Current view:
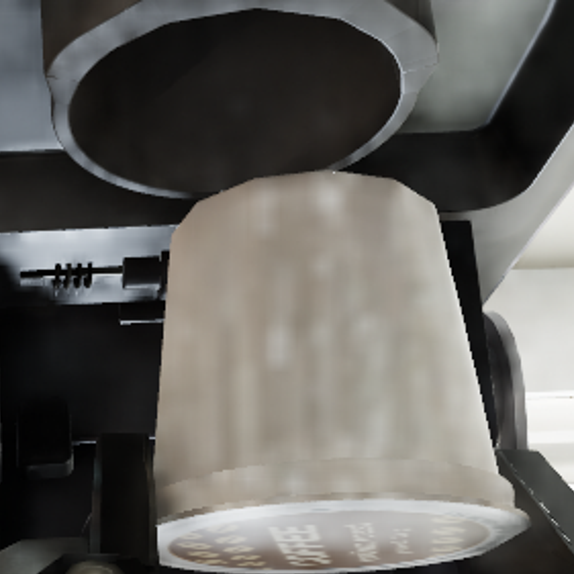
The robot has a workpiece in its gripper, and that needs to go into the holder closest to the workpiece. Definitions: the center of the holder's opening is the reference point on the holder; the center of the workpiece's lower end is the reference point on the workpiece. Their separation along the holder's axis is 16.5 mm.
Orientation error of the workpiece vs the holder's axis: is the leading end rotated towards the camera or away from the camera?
towards

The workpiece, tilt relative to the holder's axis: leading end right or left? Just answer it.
right

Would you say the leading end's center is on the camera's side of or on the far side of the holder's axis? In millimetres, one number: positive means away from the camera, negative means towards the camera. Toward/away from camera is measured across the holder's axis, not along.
7.1

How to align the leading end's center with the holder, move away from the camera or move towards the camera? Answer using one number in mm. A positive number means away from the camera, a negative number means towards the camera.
-7.1

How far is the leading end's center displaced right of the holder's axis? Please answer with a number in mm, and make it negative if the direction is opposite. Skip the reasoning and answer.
7.4

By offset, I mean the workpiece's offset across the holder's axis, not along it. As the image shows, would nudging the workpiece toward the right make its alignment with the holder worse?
Yes

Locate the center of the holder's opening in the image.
(233, 109)

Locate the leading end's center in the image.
(303, 229)

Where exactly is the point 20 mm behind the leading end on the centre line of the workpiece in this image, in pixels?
(313, 365)

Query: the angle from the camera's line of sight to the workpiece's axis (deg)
66

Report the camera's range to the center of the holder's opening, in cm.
17.6 cm

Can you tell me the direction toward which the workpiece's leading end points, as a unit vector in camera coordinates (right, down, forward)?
[-0.02, -0.95, 0.30]

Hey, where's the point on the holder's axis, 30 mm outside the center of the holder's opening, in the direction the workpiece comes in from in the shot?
(257, 305)

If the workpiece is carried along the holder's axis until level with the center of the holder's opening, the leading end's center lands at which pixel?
(289, 127)

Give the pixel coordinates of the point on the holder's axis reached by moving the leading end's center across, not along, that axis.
(246, 214)
